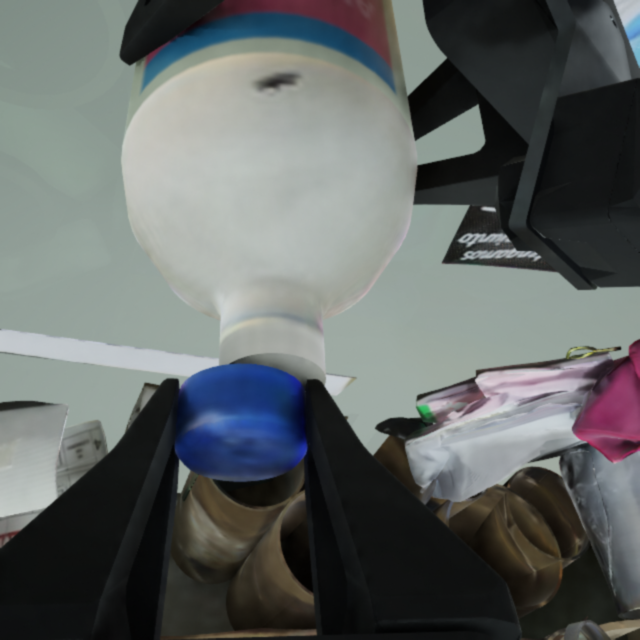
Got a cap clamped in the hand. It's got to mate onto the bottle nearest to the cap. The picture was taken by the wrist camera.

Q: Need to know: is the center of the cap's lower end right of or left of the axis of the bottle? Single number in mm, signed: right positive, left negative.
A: -7
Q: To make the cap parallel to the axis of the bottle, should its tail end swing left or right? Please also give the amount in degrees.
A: 0.1° right
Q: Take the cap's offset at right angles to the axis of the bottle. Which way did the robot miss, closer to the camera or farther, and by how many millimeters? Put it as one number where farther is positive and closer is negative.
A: +3 mm
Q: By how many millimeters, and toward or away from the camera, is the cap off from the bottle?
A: 3 mm away from the camera.
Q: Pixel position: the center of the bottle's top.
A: [272, 381]
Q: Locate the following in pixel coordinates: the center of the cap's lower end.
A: [242, 396]
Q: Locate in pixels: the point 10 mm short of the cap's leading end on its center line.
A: [241, 436]
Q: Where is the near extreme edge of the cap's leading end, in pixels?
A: [241, 363]
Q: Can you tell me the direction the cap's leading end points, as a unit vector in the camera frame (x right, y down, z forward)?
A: [-0.04, -0.82, 0.57]
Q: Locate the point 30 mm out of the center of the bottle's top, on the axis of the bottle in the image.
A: [273, 511]
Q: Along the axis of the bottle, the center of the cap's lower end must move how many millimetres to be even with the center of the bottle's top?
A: 2 mm
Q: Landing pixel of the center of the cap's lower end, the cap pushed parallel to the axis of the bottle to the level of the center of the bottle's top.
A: [242, 388]
